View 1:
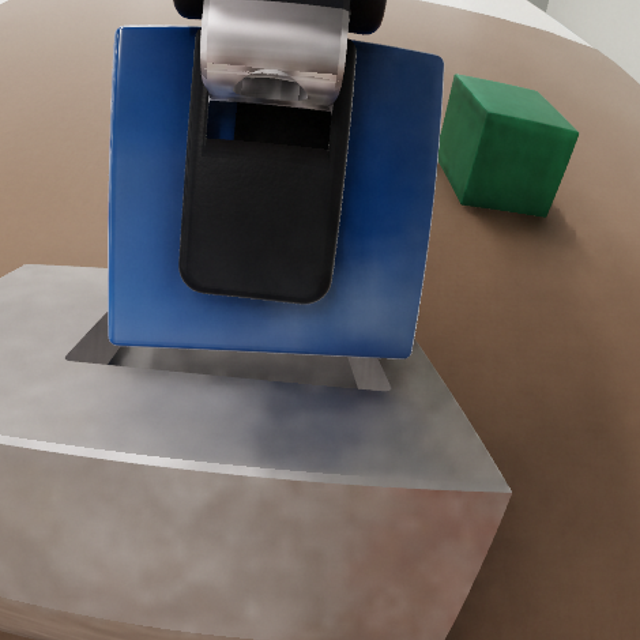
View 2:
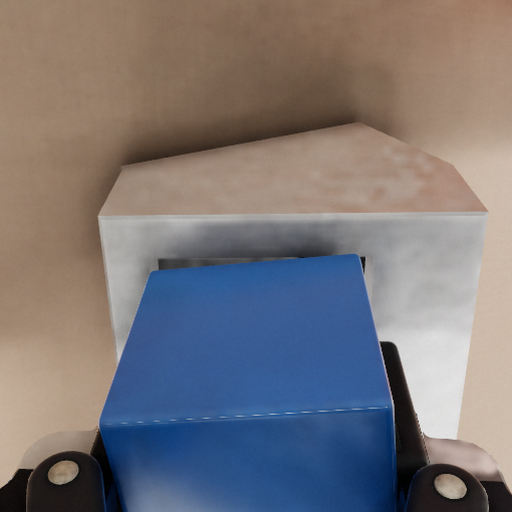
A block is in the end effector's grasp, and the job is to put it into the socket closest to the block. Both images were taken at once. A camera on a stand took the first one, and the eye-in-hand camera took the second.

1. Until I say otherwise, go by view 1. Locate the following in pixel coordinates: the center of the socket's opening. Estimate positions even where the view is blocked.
(236, 322)

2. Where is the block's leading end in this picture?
(253, 311)

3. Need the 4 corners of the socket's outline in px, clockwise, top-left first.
(137, 279), (349, 298), (393, 392), (61, 360)

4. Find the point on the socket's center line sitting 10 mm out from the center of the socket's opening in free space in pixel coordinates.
(239, 273)

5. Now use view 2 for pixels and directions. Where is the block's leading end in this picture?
(264, 345)

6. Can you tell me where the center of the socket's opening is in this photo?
(262, 350)

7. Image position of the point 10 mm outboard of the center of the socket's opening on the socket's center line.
(262, 376)

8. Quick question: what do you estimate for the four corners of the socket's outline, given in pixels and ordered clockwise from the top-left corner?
(148, 258), (374, 256), (363, 431), (164, 431)

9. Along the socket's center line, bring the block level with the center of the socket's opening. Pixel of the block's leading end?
(264, 339)

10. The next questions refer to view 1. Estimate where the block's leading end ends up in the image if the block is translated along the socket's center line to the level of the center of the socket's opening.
(252, 324)

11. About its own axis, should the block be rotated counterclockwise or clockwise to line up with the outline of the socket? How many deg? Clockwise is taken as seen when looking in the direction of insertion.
clockwise, 6°

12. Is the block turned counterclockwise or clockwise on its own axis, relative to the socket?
counterclockwise

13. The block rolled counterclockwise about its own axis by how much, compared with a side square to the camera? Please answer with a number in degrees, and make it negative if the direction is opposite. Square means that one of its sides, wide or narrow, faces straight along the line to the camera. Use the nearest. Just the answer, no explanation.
+5

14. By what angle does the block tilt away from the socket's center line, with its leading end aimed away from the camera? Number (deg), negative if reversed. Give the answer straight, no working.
-2

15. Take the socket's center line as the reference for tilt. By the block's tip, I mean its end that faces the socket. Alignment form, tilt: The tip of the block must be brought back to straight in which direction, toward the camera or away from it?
The tip must be brought back 2° away from the camera.

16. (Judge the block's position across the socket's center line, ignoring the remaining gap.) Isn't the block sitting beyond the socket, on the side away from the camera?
No

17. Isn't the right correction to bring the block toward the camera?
No

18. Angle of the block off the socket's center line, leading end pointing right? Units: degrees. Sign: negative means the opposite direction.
+1

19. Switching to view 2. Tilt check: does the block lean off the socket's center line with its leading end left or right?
right

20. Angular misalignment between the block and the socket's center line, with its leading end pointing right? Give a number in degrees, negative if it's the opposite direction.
+2

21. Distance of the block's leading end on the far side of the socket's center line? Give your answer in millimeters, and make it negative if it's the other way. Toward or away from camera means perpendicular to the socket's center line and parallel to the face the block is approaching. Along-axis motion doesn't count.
-3

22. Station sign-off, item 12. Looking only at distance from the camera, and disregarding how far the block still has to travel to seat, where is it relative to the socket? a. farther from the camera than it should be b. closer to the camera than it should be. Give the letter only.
b
